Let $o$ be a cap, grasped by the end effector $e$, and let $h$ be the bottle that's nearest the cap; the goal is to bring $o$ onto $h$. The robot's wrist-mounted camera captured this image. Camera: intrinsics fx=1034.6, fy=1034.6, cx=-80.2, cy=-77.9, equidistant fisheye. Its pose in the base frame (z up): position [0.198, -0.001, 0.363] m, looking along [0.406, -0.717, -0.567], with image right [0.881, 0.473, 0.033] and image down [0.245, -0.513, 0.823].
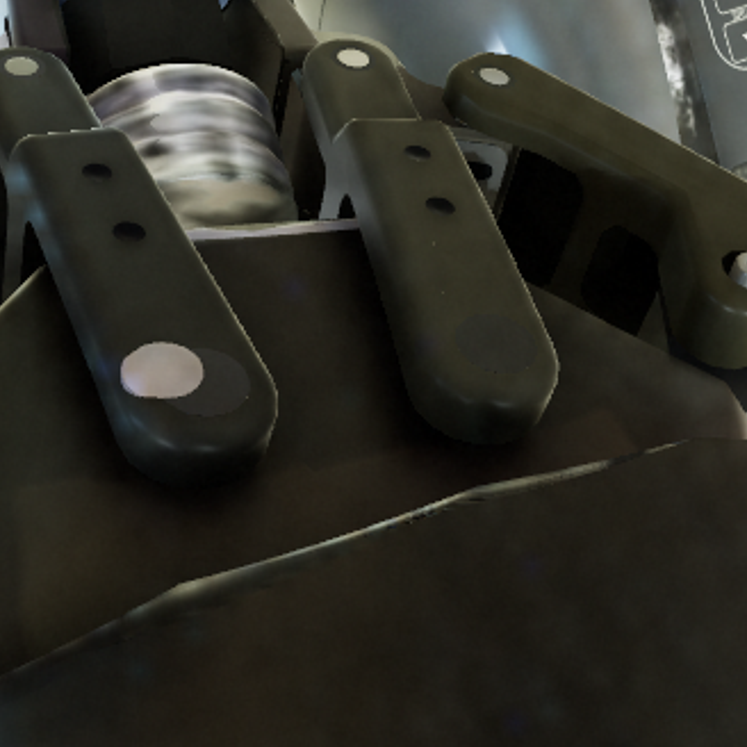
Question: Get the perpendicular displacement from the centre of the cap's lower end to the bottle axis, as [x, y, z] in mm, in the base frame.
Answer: [0.8, -1.6, 0.0]

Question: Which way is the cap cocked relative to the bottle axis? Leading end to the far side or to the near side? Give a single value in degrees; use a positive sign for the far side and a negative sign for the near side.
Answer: 16

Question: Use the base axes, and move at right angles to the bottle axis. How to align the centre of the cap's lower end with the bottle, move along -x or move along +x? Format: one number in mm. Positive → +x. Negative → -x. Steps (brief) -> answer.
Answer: Move right ≈ -0.5 mm, along [0.73, 0.69, 0.00]
Move to the far side ≈ 1.7 mm, along [0.69, -0.73, 0.00]
x: -0.5 × 0.73 + 1.7 × 0.69 = 0.8 mm
So: 0.8

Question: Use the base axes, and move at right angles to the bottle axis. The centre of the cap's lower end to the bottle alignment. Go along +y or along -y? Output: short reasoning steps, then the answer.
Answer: Move right ≈ -0.5 mm, along [0.73, 0.69, 0.00]
Move to the far side ≈ 1.7 mm, along [0.69, -0.73, 0.00]
y: -0.5 × 0.69 + 1.7 × -0.73 = -1.6 mm
So: -y

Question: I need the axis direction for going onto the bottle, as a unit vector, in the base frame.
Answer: [0.00, 0.00, -1.00]

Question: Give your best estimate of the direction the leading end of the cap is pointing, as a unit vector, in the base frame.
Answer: [0.18, -0.22, -0.96]

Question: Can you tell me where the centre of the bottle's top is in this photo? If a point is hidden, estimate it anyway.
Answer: (156, 96)

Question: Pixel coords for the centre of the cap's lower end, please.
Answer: (166, 134)

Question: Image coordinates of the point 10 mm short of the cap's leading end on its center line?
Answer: (176, 193)

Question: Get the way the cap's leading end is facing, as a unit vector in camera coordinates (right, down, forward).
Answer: [0.02, -0.64, 0.77]

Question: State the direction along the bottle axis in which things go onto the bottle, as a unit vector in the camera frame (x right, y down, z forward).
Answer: [-0.03, -0.82, 0.57]

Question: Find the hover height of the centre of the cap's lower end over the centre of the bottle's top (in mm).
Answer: 6.6 mm

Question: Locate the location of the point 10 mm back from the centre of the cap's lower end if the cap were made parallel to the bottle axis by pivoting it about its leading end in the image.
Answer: (175, 203)

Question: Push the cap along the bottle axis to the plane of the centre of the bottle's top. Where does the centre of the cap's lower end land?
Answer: (159, 90)
